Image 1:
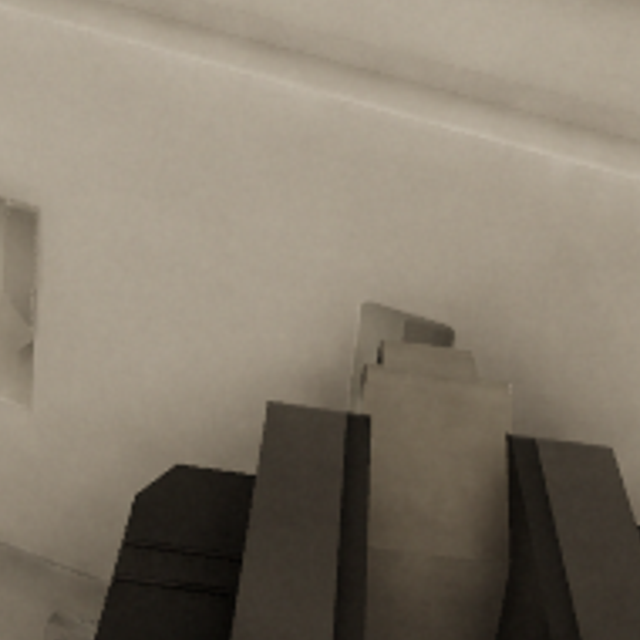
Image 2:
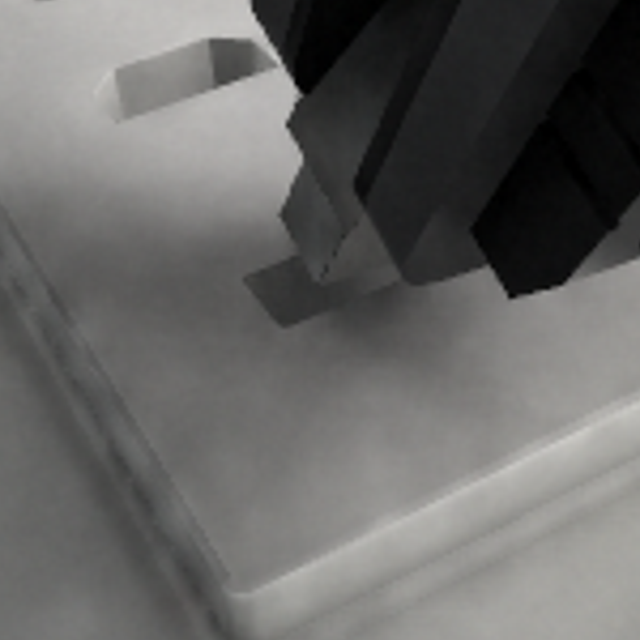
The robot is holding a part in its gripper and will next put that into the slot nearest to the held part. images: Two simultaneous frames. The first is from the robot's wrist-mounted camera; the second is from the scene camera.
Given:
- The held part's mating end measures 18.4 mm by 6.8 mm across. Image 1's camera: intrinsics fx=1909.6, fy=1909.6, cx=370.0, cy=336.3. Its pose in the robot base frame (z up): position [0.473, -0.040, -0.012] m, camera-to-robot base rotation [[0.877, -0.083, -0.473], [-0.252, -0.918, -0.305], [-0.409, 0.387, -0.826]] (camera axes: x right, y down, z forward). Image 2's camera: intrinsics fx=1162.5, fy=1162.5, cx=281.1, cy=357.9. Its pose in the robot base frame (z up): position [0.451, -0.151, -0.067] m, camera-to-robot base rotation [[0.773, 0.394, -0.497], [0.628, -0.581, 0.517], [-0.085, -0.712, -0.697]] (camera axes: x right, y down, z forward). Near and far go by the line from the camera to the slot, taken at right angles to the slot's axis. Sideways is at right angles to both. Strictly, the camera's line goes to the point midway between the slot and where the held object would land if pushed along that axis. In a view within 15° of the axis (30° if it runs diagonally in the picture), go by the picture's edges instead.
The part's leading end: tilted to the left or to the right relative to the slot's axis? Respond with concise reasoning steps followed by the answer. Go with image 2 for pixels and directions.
Leading end at (398, 221)
10 mm back along its center line: (444, 143)
If it were straight, that would be at (395, 112)
The difference has a component of 47.0 px to the right
At about 13.89 px/mm, that's 47.0 / 13.89 = 3.4 mm
Its rear end leans asin(3.4 / 10) = 20° that way, so its leading end points to the left
=> Left

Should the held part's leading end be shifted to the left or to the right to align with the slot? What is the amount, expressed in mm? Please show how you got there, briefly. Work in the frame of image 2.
Leading end at (398, 221), slot at (363, 259)
Gap along the axis ≈ 5.9 mm
Pushed straight in, it lands at (399, 278)
Its miss has a component of 35.5 px to the right
Scale that way ≈ 12.0 px/mm
Offset = 35.5 / 12.0 = 3.0 mm
=> 3.0 mm left

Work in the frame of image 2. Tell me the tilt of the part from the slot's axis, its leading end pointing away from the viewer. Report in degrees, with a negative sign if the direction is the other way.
17

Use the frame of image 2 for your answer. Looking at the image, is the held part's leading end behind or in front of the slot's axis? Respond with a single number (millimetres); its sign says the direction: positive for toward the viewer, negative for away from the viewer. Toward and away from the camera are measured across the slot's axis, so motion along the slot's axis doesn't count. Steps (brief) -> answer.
Image 2: leading end at (398, 221), slot at (363, 259)
Image 1: leading end at (407, 462), slot at (391, 427)
Let g be the gap along the axis, d the offset away from image 2's camera, and s the offset to the right in image 2
s ≈ 3.0 mm
In image 2 it looks 2.9 mm out along the axis: 0.77 g + 0.64 d - 0.01 s = 2.9
In image 1 it looks 2.6 mm across the axis (right is positive): -1.0 d = 2.6
Solving: g = 6.0 mm, d = -2.6 mm
=> 2.6

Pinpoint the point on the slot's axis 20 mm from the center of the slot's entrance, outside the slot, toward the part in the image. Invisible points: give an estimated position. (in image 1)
(274, 552)

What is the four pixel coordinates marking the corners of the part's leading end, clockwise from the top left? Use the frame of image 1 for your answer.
(380, 338), (474, 351), (434, 580), (344, 569)

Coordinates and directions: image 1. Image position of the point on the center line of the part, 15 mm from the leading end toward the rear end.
(415, 551)

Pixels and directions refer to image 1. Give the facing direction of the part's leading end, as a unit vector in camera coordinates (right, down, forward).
[-0.02, -0.33, 0.94]

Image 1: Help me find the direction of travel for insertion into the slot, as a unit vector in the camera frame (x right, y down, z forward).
[0.41, -0.39, 0.83]

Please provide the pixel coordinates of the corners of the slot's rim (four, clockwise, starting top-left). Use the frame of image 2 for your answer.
(240, 276), (435, 197), (485, 242), (282, 328)

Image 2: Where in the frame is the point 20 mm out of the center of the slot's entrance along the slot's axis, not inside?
(352, 46)

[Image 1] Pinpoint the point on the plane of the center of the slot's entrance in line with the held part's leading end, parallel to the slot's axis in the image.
(438, 427)

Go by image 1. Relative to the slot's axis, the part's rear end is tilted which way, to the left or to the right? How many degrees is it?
16 degrees right
